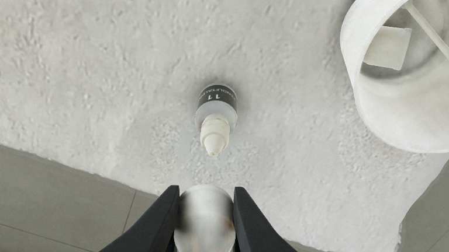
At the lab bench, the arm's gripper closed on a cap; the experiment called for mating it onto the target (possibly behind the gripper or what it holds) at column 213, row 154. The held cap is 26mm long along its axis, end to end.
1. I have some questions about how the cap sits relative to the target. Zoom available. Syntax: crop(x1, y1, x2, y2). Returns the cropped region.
crop(100, 92, 260, 252)
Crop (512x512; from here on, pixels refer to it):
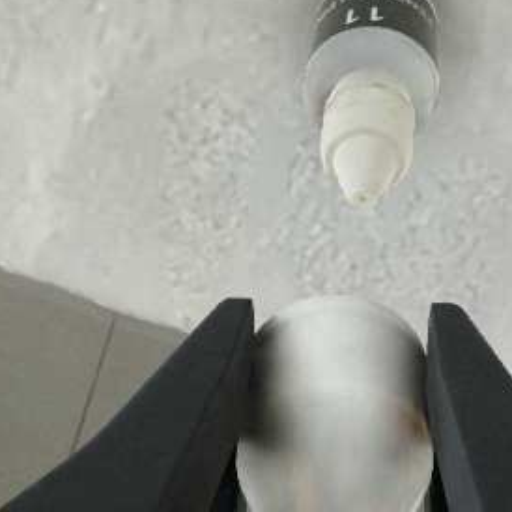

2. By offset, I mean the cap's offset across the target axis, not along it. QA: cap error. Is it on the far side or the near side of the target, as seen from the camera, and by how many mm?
Near side, 2.4 mm

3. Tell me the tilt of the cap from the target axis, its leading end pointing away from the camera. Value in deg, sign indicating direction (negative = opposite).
+7

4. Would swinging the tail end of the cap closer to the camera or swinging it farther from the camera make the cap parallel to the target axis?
Farther

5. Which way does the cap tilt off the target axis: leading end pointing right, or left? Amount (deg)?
Left, 5°

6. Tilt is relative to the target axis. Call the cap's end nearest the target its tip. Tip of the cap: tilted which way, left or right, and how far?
5° to the left
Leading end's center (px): (335, 369)
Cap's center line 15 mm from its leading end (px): (335, 469)
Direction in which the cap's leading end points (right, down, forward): [-0.05, -0.40, 0.91]
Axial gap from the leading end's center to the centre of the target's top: 35.5 mm
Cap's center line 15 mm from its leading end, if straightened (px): (319, 481)
